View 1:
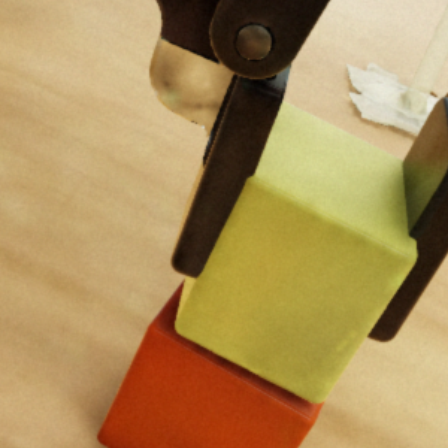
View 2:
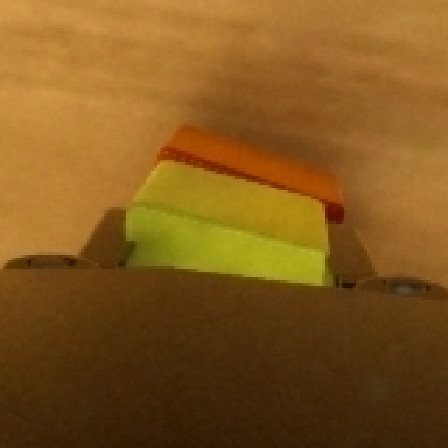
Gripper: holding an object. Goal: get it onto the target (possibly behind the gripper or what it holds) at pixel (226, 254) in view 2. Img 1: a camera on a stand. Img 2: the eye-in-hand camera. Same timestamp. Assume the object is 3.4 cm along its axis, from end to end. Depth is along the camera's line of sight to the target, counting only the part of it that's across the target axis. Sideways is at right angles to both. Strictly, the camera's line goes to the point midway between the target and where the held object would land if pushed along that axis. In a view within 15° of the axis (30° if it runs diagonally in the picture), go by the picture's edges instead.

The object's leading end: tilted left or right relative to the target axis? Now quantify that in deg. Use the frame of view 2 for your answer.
Left, 1°
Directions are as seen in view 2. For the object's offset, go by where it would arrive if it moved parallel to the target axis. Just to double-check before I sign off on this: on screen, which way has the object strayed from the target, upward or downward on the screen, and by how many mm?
Downward, 1 mm
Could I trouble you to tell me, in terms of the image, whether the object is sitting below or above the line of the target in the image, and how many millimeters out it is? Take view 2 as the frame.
Below, 1 mm
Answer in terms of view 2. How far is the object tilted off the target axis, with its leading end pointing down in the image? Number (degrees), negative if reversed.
-1
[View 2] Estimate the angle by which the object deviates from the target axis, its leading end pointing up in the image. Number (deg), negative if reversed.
1
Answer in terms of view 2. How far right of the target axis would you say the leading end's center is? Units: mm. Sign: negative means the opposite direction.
1
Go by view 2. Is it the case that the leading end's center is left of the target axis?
No
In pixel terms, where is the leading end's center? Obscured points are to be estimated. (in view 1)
(254, 318)
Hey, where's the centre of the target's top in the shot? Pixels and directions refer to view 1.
(258, 329)
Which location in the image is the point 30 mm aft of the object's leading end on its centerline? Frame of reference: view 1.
(323, 188)
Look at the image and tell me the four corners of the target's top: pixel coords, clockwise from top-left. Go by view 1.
(209, 246), (357, 332), (315, 425), (146, 325)
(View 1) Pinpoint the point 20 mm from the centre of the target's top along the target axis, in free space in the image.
(304, 248)
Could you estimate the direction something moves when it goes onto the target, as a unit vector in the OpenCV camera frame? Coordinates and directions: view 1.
[-0.36, 0.70, 0.61]
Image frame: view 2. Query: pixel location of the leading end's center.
(235, 261)
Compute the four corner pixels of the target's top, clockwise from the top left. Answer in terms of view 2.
(161, 143), (348, 208), (291, 363), (108, 299)
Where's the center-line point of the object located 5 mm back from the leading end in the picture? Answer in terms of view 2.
(234, 269)
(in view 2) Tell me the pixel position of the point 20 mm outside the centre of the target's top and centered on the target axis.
(219, 287)
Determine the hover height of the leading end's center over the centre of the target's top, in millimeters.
1 mm
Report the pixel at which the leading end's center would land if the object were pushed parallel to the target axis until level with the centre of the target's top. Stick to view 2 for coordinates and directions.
(235, 259)
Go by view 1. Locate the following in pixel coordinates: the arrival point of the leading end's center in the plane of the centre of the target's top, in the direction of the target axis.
(251, 323)
